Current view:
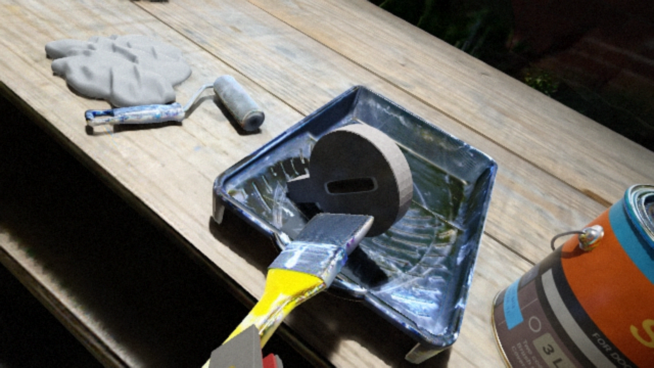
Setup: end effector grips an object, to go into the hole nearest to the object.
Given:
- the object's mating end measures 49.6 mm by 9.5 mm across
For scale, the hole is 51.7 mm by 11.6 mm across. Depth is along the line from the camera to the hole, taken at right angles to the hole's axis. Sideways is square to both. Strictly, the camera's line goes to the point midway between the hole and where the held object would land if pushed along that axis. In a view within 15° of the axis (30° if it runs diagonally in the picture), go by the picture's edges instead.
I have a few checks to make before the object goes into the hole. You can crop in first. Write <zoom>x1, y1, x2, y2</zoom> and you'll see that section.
<zoom>240, 68, 540, 368</zoom>
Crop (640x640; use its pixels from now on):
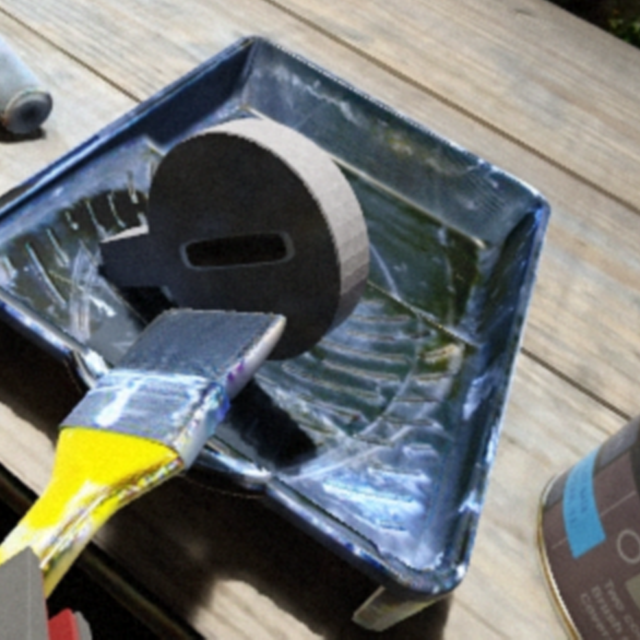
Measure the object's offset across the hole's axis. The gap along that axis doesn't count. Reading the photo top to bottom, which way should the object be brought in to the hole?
Toward the top
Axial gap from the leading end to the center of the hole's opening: 27.1 mm
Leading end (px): (224, 315)
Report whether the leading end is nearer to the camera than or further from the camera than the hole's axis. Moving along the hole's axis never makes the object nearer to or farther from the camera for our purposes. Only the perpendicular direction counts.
Nearer
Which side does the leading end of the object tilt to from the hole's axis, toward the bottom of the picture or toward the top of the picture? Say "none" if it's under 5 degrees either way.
Up
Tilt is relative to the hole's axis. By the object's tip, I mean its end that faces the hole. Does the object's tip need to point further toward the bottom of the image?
Yes
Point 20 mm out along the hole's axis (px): (199, 269)
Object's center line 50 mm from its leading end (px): (150, 409)
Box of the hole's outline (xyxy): [186, 232, 285, 267]
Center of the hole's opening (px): (232, 251)
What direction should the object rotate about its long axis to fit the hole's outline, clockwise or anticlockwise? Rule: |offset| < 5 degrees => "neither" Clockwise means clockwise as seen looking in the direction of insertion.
Anticlockwise
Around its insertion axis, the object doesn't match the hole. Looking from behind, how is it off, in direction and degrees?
Clockwise by 9°
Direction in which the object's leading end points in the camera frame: [0.49, -0.50, 0.72]
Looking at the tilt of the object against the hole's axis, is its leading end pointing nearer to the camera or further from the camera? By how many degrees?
Further, 4 degrees
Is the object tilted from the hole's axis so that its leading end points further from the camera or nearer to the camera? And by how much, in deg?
Further, 4 degrees
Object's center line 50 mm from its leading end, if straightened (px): (121, 381)
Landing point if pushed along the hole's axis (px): (269, 286)
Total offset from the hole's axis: 20.0 mm
